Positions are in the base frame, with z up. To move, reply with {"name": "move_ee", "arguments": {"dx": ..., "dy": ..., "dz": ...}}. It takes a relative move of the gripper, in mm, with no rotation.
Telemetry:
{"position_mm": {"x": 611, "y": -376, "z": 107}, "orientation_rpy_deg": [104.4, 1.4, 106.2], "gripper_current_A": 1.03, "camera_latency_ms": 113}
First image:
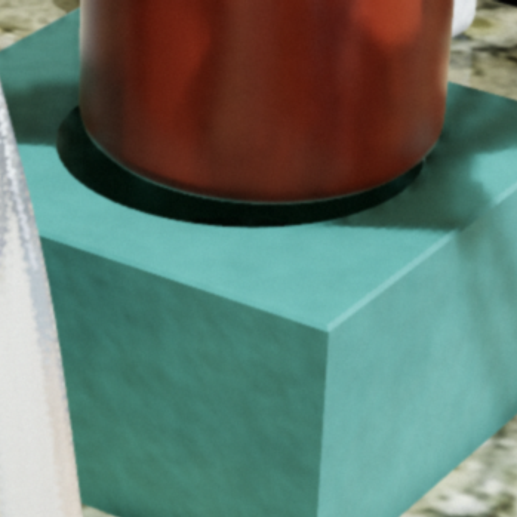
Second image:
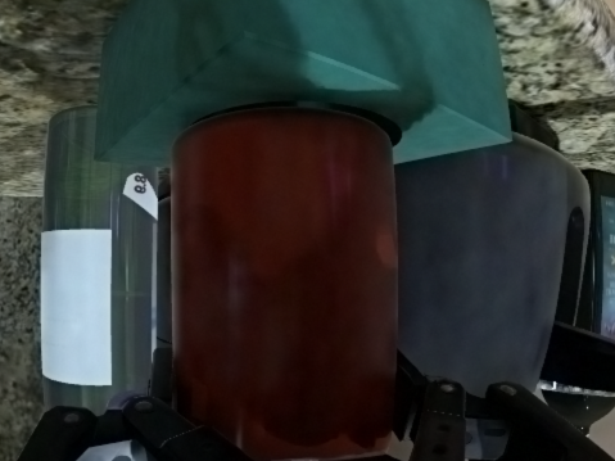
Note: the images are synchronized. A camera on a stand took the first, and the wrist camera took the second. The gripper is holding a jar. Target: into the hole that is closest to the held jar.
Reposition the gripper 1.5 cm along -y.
{"name": "move_ee", "arguments": {"dx": 0, "dy": -15, "dz": 0}}
